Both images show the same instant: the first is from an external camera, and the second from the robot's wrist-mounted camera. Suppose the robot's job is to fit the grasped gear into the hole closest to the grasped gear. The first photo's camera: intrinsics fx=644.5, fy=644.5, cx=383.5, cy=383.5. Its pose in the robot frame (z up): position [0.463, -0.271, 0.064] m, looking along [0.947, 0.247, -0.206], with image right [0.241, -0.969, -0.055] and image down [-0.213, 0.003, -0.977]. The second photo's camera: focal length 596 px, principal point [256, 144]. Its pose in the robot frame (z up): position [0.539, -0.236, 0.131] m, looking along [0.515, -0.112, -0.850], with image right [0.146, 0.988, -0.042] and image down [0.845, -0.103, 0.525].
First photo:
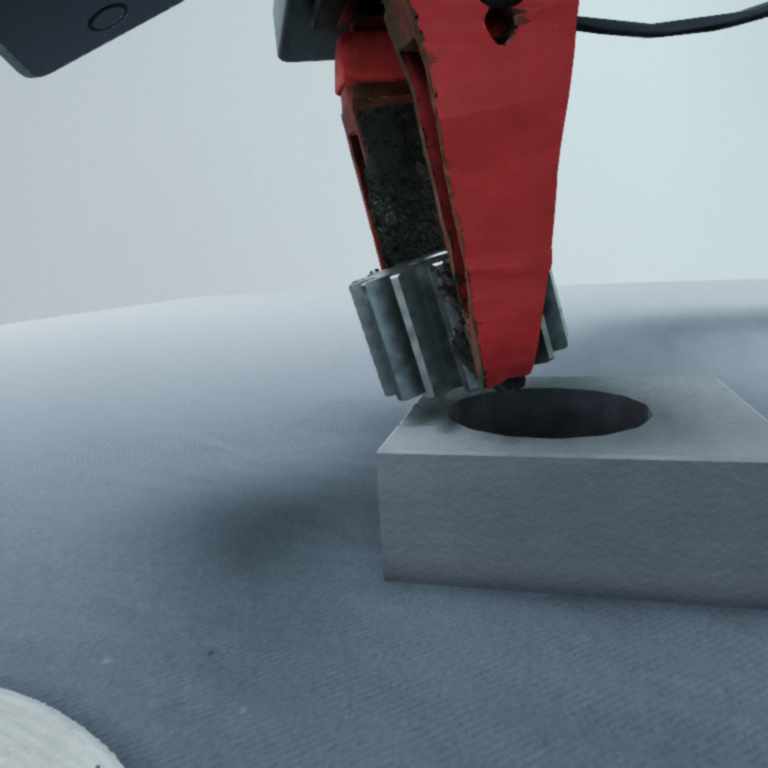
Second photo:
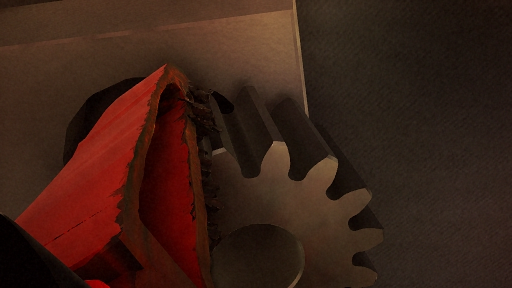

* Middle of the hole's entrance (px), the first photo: [545, 409]
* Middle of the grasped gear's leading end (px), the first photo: [474, 364]
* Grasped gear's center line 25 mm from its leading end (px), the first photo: [442, 255]
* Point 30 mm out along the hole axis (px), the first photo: [545, 272]
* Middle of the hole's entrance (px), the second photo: [165, 169]
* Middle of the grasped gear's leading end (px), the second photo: [232, 188]
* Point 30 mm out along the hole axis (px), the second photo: [135, 268]
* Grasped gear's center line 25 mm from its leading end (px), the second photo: [256, 264]
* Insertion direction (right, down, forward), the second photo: [0.04, -0.53, 0.85]
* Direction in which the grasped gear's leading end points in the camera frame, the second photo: [-0.18, -0.41, 0.89]
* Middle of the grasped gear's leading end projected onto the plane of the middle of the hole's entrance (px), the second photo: [236, 159]
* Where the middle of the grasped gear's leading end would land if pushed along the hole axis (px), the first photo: [475, 409]

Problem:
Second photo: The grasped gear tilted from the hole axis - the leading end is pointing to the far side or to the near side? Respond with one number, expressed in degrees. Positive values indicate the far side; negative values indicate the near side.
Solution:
+9.6

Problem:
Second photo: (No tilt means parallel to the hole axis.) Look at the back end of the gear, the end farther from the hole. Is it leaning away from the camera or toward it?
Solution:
Toward it

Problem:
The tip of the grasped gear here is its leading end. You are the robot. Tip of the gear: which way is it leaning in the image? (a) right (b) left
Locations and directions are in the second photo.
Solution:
b

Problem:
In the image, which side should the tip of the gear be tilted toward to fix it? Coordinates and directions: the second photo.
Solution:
Right

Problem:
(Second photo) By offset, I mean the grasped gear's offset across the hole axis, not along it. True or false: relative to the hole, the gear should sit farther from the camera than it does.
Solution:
True

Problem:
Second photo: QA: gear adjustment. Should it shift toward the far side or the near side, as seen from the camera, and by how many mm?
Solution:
Far side, 6.4 mm

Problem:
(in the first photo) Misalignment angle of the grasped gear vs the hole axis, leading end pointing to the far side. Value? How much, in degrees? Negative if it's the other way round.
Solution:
+4.0

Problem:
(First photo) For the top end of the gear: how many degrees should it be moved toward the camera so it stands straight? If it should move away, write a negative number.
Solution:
-4.0°
